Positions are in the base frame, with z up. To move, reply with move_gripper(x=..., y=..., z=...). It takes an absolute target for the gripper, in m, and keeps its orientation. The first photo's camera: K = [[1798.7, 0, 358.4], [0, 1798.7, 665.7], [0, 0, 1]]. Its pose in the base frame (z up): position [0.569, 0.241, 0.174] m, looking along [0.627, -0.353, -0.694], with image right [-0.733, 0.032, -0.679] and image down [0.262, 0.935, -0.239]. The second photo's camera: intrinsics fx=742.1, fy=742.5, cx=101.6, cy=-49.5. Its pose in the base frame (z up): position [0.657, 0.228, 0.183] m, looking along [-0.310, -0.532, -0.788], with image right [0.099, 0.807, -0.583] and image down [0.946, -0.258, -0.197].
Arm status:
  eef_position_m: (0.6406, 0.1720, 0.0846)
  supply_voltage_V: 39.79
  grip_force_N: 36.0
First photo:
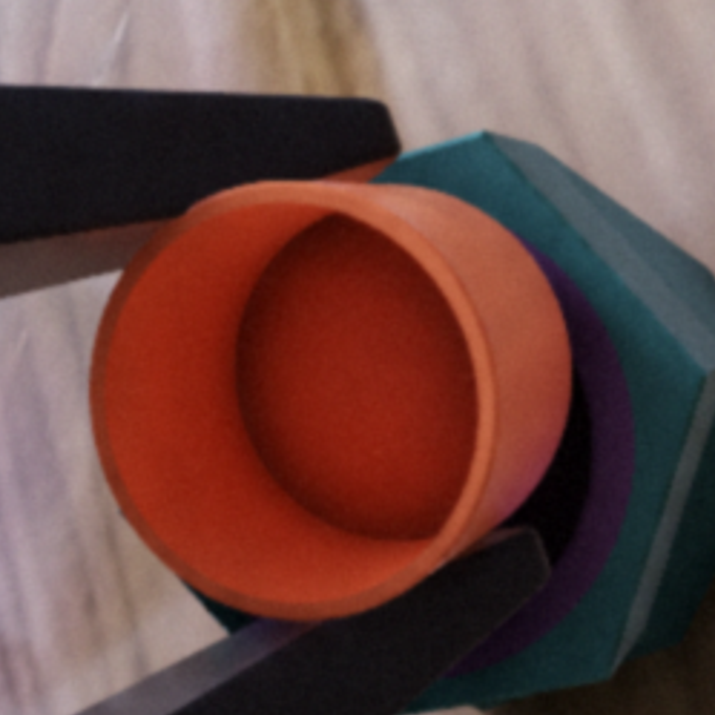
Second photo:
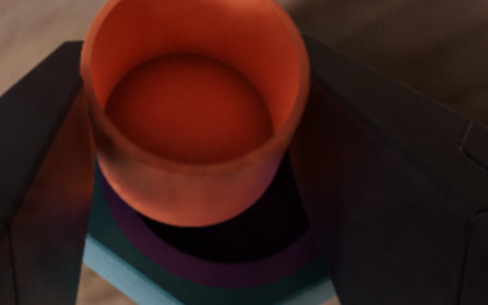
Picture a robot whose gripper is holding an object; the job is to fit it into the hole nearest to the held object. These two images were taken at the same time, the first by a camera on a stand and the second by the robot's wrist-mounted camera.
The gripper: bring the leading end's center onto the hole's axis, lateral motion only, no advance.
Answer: move_gripper(x=0.6435, y=0.1769, z=0.0825)
